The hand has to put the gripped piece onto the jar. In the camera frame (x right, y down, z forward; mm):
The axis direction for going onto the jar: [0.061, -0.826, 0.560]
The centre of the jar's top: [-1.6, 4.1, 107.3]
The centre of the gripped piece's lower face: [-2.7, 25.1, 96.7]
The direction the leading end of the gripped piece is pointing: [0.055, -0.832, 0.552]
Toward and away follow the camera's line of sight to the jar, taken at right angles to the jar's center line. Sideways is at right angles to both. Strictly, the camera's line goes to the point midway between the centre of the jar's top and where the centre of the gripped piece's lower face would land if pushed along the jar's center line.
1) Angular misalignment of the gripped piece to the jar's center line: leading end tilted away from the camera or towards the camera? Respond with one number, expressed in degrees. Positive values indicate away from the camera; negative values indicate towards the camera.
-1
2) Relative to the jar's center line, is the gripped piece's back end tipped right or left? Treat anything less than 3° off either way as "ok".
ok
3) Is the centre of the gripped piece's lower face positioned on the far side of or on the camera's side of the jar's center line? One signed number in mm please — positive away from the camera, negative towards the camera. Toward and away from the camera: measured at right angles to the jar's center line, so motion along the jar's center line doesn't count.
3.0
